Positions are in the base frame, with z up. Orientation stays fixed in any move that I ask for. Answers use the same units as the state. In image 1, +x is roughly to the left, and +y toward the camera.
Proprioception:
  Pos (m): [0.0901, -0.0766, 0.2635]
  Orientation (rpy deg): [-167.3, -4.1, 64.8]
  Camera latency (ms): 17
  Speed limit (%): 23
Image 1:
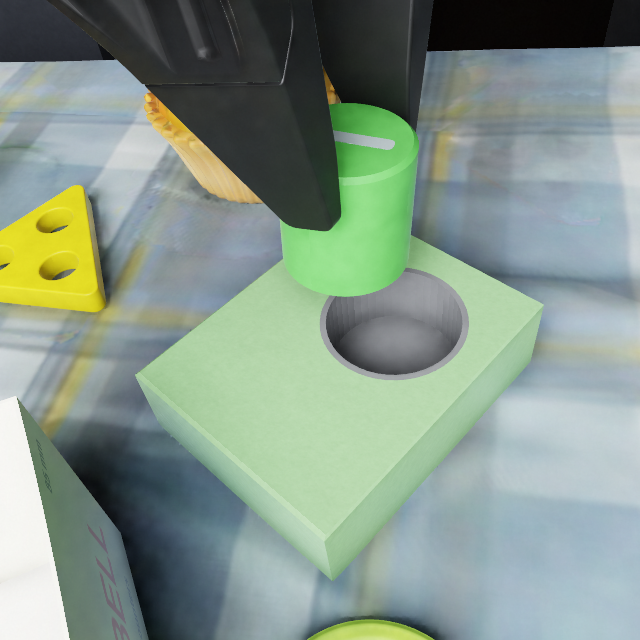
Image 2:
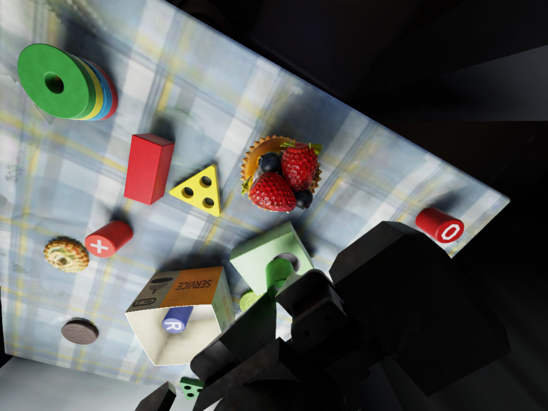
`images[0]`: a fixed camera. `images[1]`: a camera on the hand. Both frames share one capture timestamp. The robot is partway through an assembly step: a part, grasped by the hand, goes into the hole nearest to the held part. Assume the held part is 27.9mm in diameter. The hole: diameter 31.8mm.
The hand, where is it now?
[0.0901, -0.0766, 0.2635]

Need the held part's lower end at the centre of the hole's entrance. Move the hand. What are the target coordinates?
[0.0795, -0.0714, 0.2475]
